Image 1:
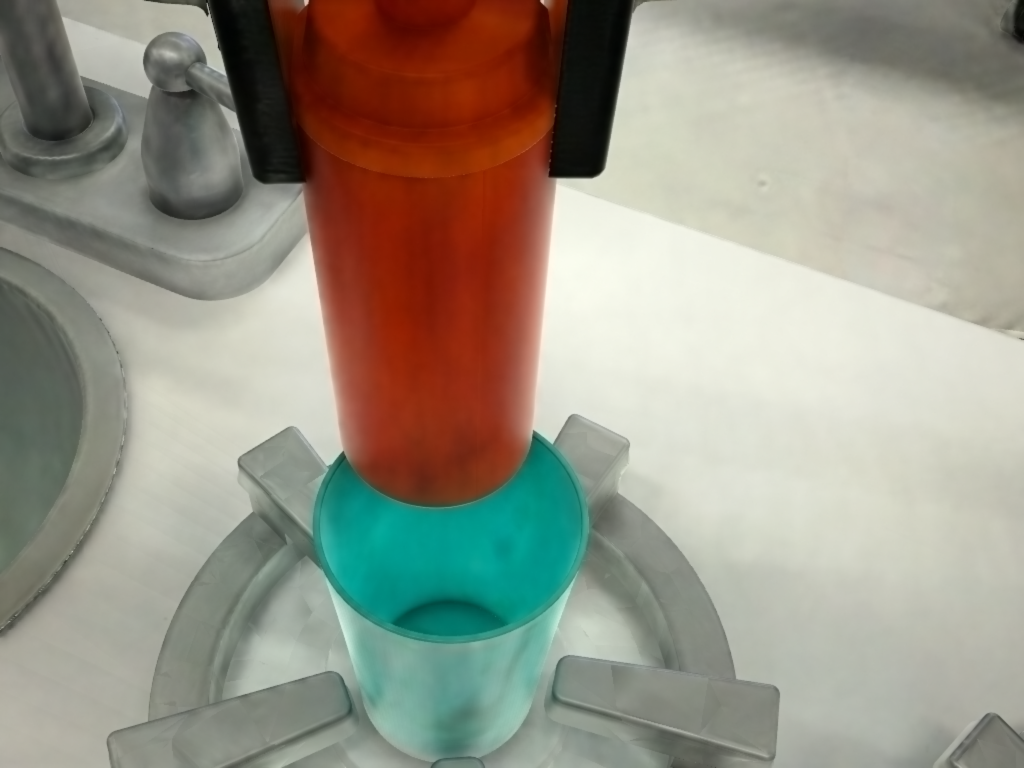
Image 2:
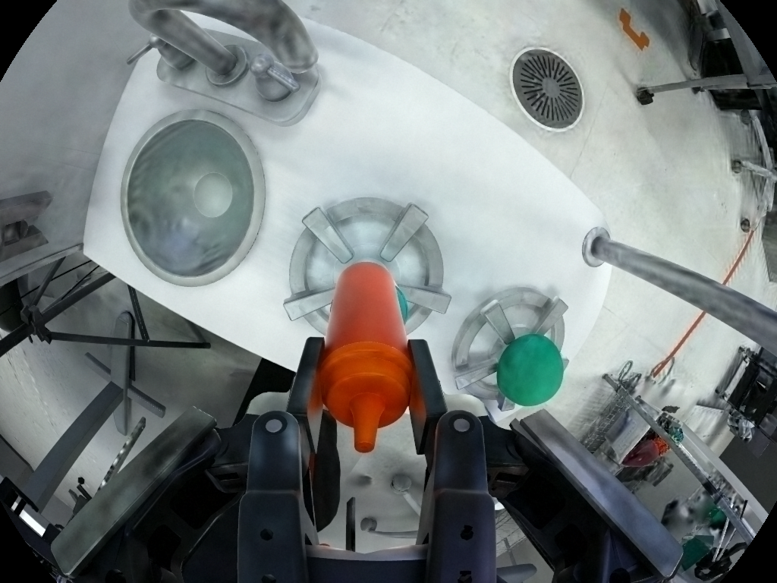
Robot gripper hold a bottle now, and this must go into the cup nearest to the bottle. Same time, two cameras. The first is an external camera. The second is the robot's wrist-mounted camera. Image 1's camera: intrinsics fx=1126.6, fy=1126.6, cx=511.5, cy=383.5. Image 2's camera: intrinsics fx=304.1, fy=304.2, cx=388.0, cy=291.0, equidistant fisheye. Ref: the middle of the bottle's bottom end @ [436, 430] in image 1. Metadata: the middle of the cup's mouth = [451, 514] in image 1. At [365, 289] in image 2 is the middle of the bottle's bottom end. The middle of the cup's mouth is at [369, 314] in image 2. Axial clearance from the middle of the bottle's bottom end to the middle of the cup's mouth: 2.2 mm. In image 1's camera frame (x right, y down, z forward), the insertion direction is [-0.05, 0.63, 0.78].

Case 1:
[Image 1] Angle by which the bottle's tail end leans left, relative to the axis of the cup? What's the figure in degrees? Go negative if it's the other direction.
-1
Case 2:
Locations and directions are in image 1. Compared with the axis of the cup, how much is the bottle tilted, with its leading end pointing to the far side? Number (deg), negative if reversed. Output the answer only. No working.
0
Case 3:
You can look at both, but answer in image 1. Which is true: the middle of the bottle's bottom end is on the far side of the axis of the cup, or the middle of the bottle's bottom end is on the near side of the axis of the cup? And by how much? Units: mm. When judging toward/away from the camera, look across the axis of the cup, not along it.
Far side, 16.7 mm
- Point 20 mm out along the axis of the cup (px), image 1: [453, 448]
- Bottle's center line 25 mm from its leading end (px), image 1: [438, 342]
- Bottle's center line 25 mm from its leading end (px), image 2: [366, 306]
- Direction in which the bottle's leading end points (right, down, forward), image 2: [-0.10, -0.35, 0.93]
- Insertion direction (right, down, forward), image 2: [-0.09, -0.35, 0.93]
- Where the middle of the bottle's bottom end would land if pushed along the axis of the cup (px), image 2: [365, 288]
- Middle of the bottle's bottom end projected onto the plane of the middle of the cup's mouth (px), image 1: [436, 437]
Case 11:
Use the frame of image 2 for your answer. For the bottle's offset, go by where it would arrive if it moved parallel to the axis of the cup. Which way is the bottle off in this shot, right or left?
It's off to the left.
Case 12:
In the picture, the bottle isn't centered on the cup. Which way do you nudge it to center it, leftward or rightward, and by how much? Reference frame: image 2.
Rightward, 1.2 mm
